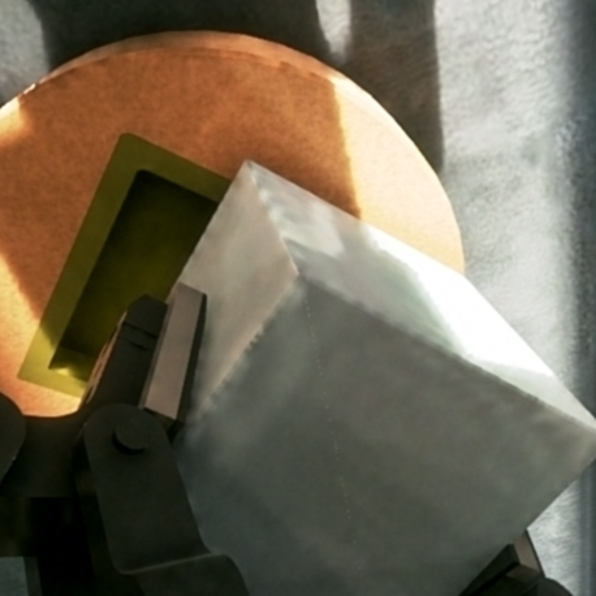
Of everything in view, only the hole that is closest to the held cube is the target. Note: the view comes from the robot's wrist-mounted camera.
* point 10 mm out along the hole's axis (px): [206, 342]

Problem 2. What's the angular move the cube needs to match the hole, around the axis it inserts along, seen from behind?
2 degrees counterclockwise

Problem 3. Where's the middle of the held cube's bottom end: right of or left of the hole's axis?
right

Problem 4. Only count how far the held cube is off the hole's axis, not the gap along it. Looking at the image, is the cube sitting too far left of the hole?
No
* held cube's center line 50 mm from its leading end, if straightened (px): [315, 463]

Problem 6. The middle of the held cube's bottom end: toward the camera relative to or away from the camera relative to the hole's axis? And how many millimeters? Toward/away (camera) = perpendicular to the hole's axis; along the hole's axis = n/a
toward, 8 mm

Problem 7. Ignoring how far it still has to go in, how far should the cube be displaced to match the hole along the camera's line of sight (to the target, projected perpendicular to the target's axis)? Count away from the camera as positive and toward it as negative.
+8 mm
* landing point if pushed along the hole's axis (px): [291, 296]
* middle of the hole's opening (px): [207, 322]
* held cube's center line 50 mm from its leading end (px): [317, 445]
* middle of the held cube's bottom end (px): [294, 322]

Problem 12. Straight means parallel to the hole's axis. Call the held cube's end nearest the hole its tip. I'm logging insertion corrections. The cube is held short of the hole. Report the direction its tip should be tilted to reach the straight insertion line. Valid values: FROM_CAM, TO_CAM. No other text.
TO_CAM

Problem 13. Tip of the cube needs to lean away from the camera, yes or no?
No
